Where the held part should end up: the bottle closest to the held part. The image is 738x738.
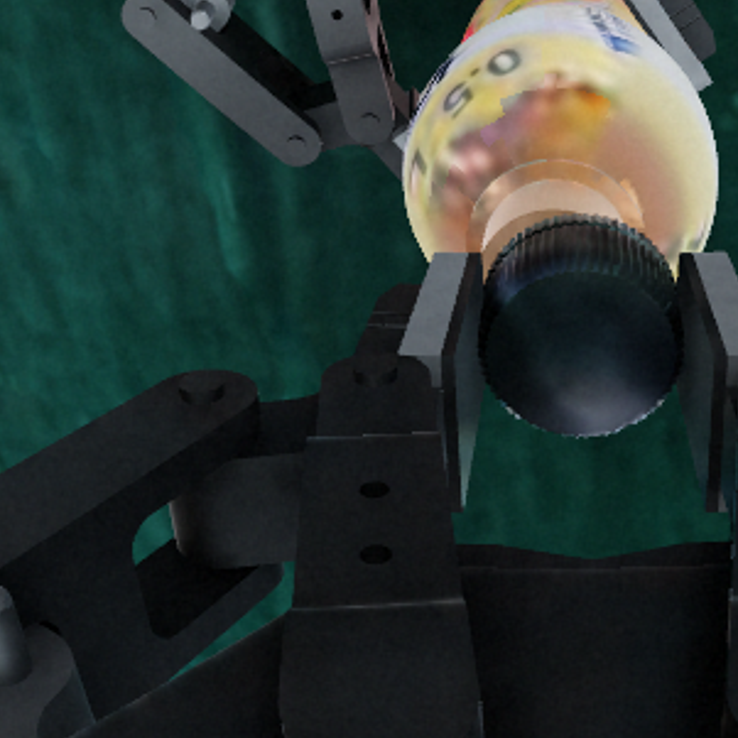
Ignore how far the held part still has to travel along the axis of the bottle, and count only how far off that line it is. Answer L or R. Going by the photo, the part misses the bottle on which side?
R

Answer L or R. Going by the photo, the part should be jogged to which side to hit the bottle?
L

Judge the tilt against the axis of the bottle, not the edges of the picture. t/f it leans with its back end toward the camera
false

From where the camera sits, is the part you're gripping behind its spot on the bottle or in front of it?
Behind

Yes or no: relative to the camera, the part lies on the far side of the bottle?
Yes
